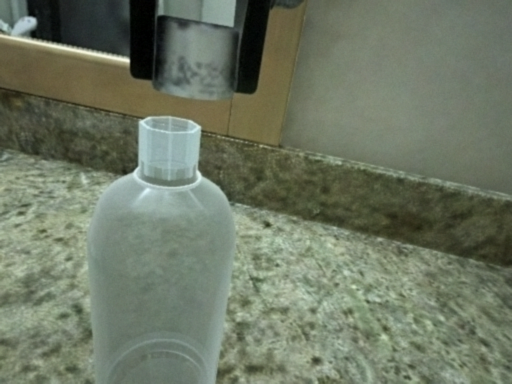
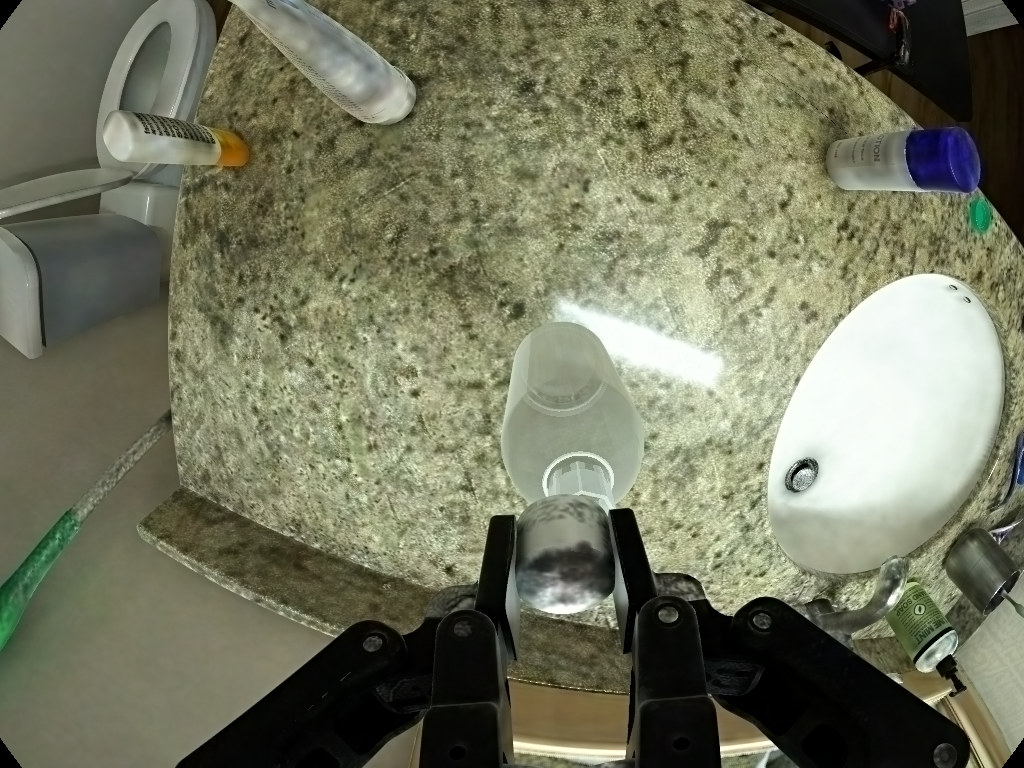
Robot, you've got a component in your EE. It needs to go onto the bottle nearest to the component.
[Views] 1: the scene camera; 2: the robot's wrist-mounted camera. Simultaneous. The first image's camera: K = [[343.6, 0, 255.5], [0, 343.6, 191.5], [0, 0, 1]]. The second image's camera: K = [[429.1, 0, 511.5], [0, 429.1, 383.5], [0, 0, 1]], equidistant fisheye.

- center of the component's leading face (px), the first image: [193, 90]
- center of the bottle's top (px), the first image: [170, 123]
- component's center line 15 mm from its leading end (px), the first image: [196, 45]
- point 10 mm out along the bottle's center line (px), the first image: [172, 97]
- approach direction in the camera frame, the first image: [-0.16, 0.89, 0.43]
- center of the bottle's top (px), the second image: [583, 518]
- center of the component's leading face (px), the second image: [563, 531]
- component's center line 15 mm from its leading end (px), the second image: [564, 566]
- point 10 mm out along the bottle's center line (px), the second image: [585, 537]
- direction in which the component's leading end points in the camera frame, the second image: [0.06, -0.37, 0.93]
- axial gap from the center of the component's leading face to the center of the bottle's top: 15.0 mm
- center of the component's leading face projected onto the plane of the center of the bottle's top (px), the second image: [561, 502]
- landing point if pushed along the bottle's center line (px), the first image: [190, 131]
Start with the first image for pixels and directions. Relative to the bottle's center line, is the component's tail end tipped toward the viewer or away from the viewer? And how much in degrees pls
away, 1.3°
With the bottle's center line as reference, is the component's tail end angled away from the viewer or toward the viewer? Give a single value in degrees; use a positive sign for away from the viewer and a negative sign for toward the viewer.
+1.3
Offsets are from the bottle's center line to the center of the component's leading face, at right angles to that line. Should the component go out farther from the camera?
Yes
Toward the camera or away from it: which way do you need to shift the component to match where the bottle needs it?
Away
